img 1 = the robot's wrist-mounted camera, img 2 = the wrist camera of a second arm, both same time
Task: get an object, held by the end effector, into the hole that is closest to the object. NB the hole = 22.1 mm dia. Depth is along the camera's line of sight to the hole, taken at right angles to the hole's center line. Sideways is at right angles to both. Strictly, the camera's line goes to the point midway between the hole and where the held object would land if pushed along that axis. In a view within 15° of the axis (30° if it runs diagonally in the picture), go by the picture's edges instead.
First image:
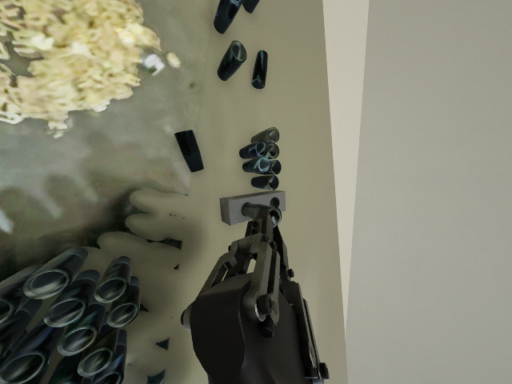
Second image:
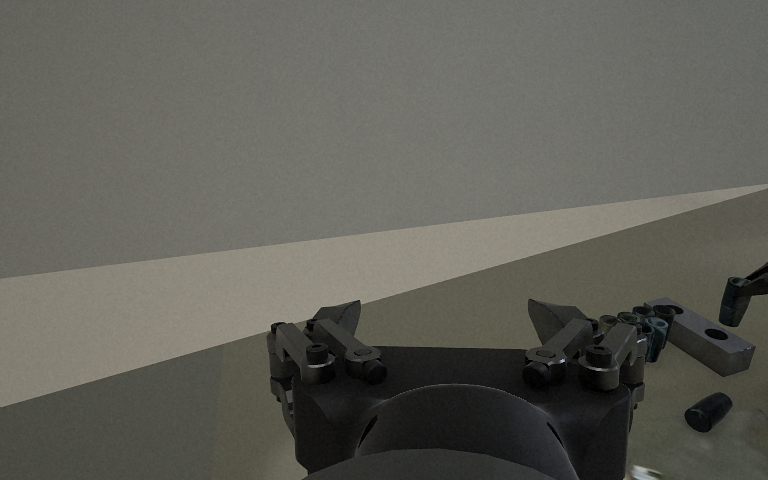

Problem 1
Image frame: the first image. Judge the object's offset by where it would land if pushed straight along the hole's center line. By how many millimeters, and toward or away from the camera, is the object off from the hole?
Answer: 13.8 mm toward the camera.
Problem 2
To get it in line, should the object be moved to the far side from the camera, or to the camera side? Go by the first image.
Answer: To the far side from the camera, 13.8 mm.
